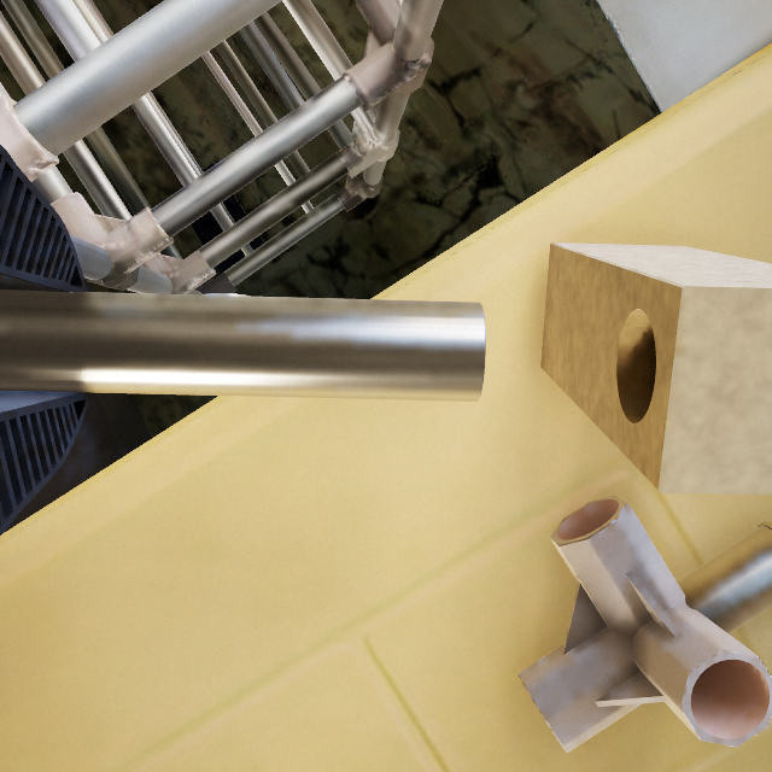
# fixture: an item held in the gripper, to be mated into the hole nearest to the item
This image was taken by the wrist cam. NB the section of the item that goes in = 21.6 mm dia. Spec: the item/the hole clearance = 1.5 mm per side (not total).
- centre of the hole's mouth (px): [635, 366]
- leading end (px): [479, 352]
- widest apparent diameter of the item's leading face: 100 px
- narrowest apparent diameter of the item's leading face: 13 px
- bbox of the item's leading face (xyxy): [473, 302, 486, 401]
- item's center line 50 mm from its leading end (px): [248, 346]
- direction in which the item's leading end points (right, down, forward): [1.00, 0.02, 0.01]
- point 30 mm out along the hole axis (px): [496, 363]
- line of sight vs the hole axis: 71 degrees
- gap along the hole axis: 33.6 mm
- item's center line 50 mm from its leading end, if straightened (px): [247, 347]

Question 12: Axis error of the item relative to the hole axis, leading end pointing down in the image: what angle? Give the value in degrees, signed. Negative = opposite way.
0

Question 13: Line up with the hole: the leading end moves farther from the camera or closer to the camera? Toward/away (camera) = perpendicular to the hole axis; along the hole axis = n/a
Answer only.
closer

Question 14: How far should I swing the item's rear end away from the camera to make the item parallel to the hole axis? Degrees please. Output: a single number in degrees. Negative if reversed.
-1

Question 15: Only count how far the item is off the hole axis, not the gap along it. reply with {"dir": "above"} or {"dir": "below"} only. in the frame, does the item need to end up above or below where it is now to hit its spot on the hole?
{"dir": "below"}
